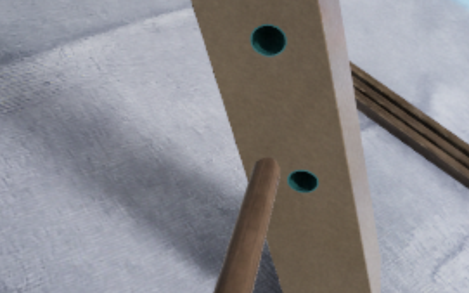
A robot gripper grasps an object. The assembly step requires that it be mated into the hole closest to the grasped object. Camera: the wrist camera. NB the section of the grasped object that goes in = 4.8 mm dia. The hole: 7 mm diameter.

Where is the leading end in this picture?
[268, 164]
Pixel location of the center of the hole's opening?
[268, 40]
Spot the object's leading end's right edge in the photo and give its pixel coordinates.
[281, 168]
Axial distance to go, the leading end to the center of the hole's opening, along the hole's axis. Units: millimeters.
35 mm
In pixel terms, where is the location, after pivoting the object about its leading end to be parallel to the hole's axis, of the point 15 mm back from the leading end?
[252, 233]
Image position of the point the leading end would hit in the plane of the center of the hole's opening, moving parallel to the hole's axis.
[292, 55]
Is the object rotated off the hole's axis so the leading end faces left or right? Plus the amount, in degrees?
right, 2 degrees
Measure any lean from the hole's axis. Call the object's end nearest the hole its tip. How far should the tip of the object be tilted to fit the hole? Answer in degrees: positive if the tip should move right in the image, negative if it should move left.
-2°
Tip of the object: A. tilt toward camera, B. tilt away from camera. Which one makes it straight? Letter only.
A
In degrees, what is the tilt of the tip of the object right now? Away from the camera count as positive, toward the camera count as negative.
+3°
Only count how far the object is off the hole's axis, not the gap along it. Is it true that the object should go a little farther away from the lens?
No
